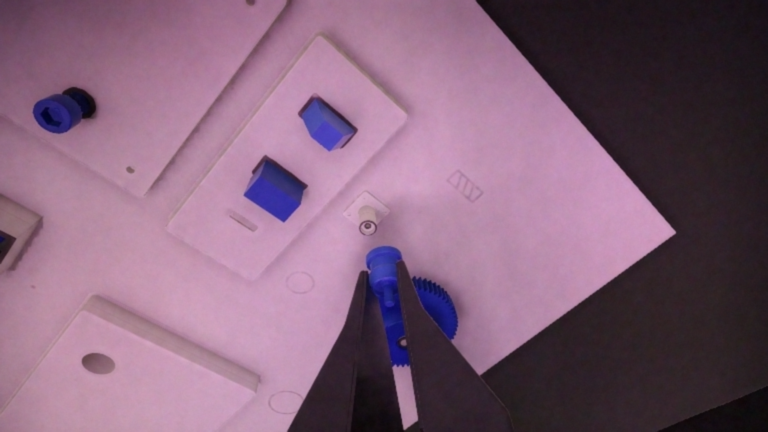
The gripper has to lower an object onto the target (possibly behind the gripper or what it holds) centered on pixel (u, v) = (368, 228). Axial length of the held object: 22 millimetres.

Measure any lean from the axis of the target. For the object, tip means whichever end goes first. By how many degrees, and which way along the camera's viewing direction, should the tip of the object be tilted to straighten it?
17° away from the camera
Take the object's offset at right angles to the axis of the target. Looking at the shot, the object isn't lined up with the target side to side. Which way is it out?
Right
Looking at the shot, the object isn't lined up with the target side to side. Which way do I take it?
Left
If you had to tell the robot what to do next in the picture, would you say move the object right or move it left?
I'd say move it left.
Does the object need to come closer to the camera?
No.
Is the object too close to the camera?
Yes.
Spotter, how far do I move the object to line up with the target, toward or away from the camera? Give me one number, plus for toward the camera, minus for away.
-5 mm
